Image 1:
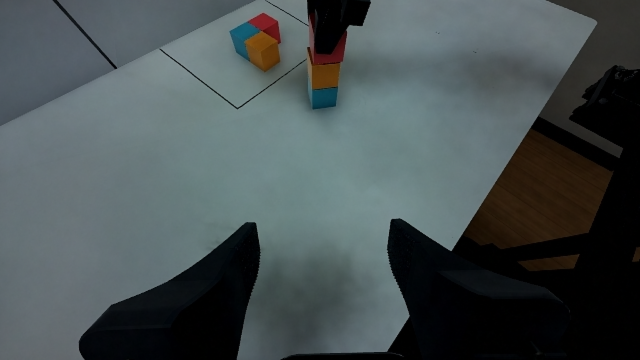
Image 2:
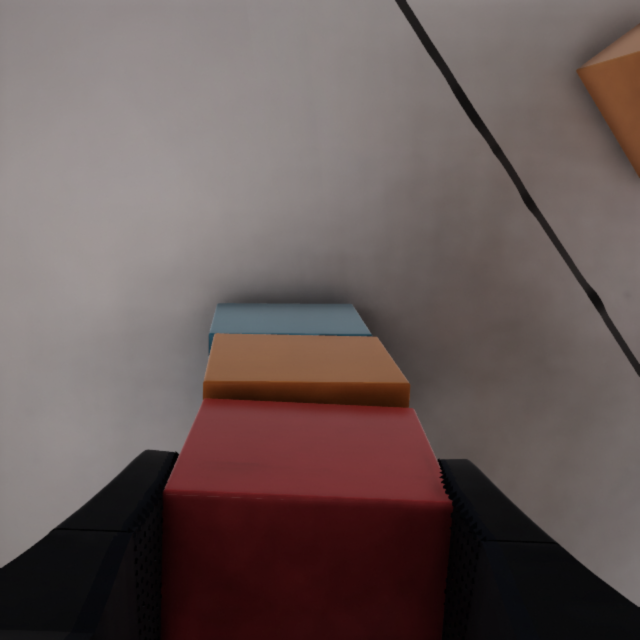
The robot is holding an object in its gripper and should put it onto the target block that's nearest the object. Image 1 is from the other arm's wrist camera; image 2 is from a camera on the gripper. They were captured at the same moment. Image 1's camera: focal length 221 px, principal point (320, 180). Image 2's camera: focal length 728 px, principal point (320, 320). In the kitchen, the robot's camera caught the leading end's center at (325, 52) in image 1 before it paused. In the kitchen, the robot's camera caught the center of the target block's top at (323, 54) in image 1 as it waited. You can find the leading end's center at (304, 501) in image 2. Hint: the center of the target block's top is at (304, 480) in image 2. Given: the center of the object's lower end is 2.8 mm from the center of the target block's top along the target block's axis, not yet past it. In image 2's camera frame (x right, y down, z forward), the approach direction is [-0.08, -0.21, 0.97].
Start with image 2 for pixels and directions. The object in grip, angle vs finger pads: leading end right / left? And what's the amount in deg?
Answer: 0°
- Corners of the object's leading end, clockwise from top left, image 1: (309, 43), (337, 41), (342, 61), (313, 64)

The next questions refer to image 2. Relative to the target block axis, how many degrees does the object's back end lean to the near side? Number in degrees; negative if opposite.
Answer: 0

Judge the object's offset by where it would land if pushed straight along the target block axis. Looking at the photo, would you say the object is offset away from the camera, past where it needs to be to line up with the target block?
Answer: Yes

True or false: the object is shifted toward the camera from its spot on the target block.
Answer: False
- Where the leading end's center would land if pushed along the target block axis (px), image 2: (303, 494)

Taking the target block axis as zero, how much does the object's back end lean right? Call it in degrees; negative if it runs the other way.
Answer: -4

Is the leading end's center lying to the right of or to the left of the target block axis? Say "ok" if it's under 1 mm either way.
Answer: ok
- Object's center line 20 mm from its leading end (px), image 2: (303, 555)
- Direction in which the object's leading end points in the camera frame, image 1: [-0.04, 0.37, 0.93]
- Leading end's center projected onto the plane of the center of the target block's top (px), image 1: (325, 54)

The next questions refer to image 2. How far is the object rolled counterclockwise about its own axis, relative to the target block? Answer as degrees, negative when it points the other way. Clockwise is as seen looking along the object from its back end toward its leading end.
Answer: -1
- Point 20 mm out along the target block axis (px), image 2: (311, 530)
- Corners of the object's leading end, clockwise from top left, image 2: (202, 396), (415, 407), (398, 598), (198, 590)
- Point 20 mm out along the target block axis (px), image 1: (324, 40)

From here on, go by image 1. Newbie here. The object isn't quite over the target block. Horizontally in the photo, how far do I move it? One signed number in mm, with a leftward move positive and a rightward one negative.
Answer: +3.0 mm
